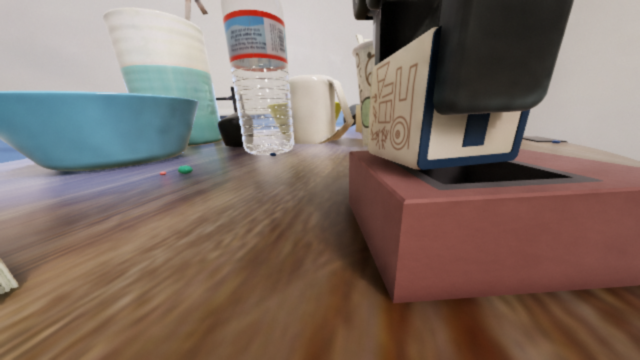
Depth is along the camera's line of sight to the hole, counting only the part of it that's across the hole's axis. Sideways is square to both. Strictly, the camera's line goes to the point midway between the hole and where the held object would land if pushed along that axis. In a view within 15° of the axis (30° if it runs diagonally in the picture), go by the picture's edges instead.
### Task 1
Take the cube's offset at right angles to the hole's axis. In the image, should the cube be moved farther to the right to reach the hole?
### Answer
Yes
